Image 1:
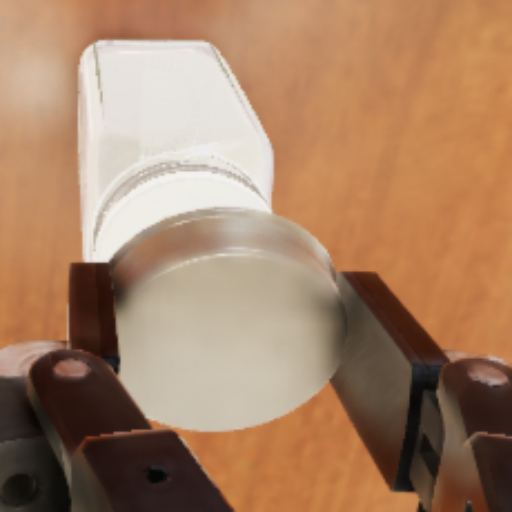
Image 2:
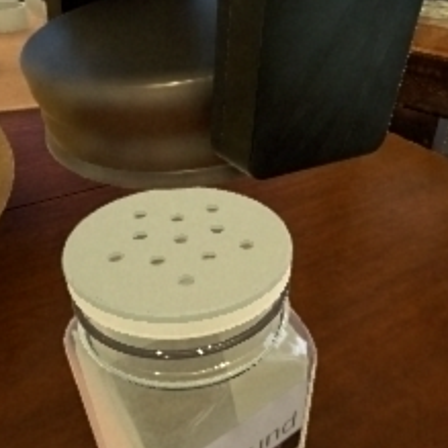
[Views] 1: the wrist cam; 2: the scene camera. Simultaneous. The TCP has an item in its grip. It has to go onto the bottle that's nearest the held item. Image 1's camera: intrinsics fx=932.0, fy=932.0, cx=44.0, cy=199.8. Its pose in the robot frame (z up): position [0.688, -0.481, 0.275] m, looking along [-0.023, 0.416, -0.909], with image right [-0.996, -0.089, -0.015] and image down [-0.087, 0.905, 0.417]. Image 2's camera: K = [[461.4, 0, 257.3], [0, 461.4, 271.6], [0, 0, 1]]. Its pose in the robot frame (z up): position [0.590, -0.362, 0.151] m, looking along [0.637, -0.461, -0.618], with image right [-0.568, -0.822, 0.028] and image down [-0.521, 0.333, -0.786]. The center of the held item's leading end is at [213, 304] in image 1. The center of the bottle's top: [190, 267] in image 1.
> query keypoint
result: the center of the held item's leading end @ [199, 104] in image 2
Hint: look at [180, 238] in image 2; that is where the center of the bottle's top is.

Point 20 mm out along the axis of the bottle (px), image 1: [204, 318]
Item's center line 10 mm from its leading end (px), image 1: [221, 341]
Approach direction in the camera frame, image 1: [0.02, -0.42, 0.91]
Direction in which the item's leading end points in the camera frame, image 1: [0.00, -0.56, 0.83]
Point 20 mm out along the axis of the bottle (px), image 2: [170, 127]
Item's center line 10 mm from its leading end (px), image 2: [186, 33]
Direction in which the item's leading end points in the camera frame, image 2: [0.09, 0.70, 0.70]
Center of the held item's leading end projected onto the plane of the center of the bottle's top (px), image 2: [205, 231]
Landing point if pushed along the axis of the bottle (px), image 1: [196, 247]
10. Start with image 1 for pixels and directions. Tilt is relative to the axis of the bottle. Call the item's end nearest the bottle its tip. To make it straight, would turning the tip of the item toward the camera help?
No
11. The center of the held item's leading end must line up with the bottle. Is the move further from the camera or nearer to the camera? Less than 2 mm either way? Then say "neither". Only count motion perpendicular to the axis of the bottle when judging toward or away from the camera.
Further
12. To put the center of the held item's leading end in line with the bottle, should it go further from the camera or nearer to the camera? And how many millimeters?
Further, 4.3 mm
